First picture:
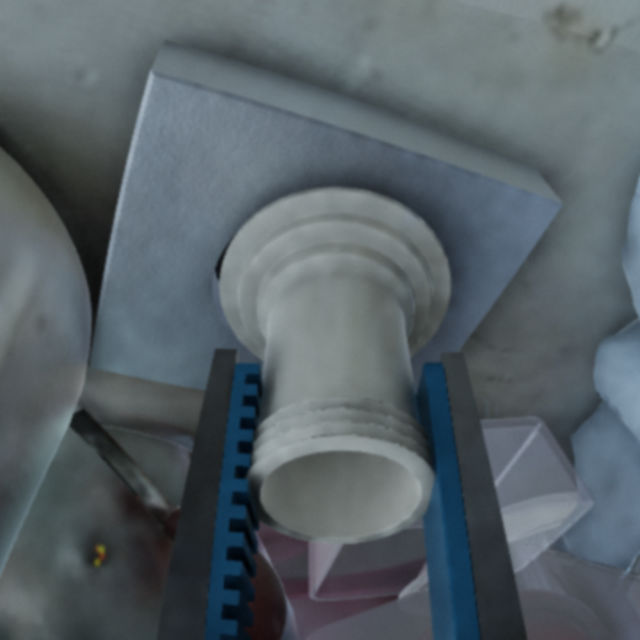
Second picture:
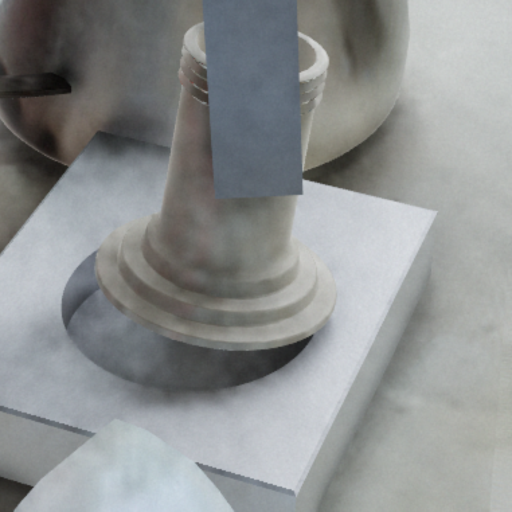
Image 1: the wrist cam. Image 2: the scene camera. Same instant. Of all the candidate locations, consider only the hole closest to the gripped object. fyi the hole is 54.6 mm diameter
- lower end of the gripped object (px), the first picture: [335, 292]
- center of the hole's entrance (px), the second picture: [191, 302]
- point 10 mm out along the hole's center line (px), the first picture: [336, 320]
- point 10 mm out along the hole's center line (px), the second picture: [191, 265]

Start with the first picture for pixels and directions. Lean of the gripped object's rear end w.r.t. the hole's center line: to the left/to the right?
left
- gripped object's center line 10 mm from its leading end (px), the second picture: [222, 240]
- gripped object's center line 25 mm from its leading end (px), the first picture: [337, 369]
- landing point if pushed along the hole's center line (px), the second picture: [215, 303]
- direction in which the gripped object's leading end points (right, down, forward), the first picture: [-0.04, -0.46, 0.88]

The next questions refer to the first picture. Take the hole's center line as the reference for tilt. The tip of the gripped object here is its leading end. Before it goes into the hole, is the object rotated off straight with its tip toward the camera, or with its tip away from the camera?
It's rotated with its tip away from the camera.

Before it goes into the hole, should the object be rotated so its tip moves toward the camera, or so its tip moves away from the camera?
It should be rotated so its tip moves toward the camera.

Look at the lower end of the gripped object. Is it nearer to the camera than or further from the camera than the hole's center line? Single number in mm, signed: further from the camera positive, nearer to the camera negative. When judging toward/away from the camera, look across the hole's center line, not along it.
-5.0

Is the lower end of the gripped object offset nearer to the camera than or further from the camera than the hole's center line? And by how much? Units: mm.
5.0 mm nearer
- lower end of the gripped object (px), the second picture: [215, 281]
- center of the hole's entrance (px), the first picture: [330, 290]
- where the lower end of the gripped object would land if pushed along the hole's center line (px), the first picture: [331, 273]

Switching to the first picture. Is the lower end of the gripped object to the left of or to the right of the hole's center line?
right

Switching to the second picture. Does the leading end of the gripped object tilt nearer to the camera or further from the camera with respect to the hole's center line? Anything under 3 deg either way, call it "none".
nearer

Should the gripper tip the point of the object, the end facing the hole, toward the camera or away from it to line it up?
Away from it
